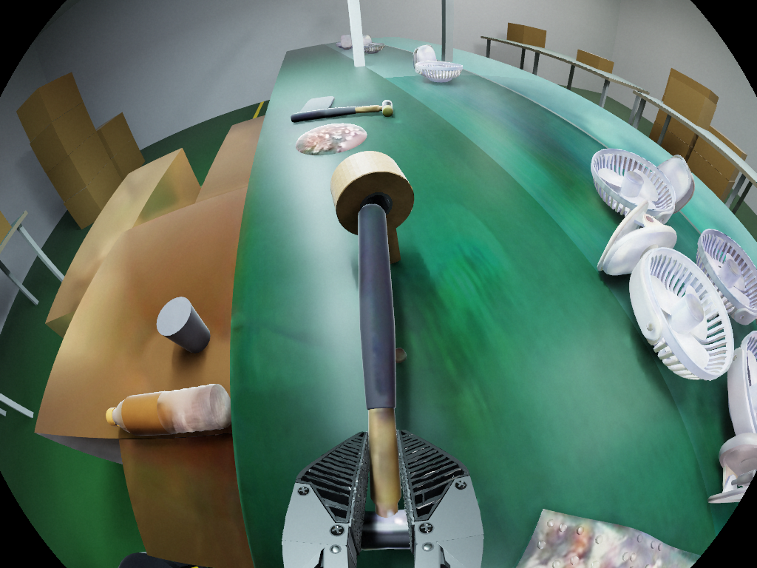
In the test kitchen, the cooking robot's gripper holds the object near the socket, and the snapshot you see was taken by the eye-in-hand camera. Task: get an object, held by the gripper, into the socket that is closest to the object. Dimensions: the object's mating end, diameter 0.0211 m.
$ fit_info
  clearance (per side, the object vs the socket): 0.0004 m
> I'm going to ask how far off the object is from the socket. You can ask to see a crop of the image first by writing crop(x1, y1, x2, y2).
crop(310, 160, 440, 290)
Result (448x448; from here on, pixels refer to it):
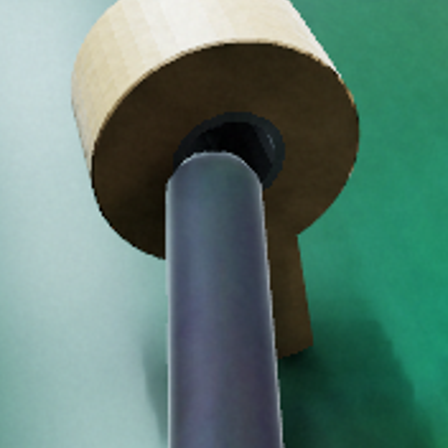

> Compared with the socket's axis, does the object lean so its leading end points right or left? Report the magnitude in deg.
Right, 14°

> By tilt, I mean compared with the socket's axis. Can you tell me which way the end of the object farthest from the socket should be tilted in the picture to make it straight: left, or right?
Right

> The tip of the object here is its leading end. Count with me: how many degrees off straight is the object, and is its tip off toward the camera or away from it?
5 degrees, toward the camera.

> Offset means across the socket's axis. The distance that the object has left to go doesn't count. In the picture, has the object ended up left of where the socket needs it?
Yes

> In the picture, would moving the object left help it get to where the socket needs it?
No

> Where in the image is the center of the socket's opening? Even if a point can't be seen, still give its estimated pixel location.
(229, 161)

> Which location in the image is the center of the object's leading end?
(213, 178)

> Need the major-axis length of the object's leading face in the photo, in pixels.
83 px

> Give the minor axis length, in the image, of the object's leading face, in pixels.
58 px

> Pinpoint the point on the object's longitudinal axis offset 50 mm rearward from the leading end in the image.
(221, 357)

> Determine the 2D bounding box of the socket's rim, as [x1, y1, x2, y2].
[182, 121, 275, 198]

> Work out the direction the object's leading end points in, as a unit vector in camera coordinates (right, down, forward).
[-0.05, -0.86, 0.51]

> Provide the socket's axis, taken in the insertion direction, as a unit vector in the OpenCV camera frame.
[-0.25, -0.75, 0.61]

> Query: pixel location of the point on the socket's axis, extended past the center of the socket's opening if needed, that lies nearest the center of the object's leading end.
(234, 173)

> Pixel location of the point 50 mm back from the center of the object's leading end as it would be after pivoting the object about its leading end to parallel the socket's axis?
(273, 328)
